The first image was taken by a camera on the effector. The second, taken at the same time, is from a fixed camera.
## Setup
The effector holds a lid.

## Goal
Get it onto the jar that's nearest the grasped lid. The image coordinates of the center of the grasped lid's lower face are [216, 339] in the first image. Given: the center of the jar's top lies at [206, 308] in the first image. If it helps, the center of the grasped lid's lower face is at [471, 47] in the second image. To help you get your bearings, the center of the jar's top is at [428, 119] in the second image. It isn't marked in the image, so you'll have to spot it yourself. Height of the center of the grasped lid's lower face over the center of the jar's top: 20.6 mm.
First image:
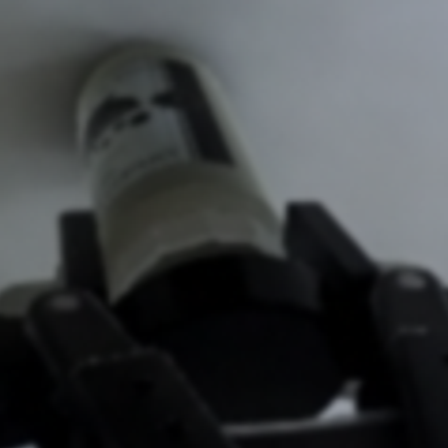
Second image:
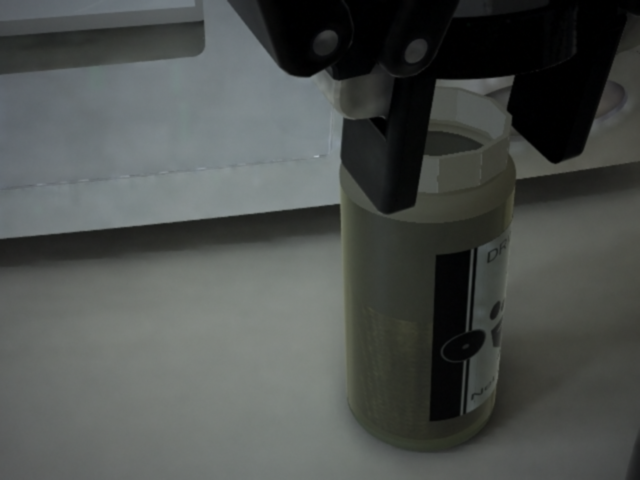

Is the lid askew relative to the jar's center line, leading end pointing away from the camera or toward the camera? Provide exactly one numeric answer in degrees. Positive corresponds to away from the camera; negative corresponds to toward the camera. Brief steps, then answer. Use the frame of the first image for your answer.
Leading end at [216, 339]
10 mm back along its center line: [226, 383]
If it were straight, that would be at [227, 379]
The difference has a component of 4.4 px away from the camera
At about 3.81 px/mm, that's 4.4 / 3.81 = 1.2 mm
Its rear end leans asin(1.2 / 10) = 7° that way, so its leading end points toward the camera
So: -7

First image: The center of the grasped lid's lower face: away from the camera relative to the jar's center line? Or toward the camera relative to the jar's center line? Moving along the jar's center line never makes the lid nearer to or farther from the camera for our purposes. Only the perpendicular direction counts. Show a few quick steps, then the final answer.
The first image: leading end at [216, 339], jar at [206, 308]
The second image: leading end at [471, 47], jar at [428, 119]
Let g be the gap along the axis, d the offset away from the first image's camera, and s the offset to the right in the first image
s ≈ 0.3 mm
In the first image it looks 5.8 mm out along the axis: 0.69 g + 0.73 d = 5.8
In the second image it looks 8.6 mm across the axis (right is positive): -0.77 d - 0.64 s = 8.6
Solving: g = 20.5 mm, d = -11.4 mm
So: toward

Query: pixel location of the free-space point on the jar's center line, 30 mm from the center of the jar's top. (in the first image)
[236, 417]

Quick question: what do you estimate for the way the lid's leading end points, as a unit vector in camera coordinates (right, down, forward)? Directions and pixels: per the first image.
[-0.03, -0.61, 0.79]

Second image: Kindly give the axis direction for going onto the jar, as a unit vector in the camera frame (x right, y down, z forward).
[0.04, 0.83, 0.56]

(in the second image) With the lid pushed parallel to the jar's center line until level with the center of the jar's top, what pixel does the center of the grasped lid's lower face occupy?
[466, 134]

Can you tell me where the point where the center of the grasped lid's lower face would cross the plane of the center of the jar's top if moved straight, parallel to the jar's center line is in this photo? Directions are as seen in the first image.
[196, 268]

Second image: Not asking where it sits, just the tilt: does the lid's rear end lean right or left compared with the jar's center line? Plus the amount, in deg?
left, 4°

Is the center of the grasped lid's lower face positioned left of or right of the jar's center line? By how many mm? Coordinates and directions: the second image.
right, 8.8 mm

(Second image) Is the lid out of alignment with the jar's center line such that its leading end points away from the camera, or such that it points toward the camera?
toward
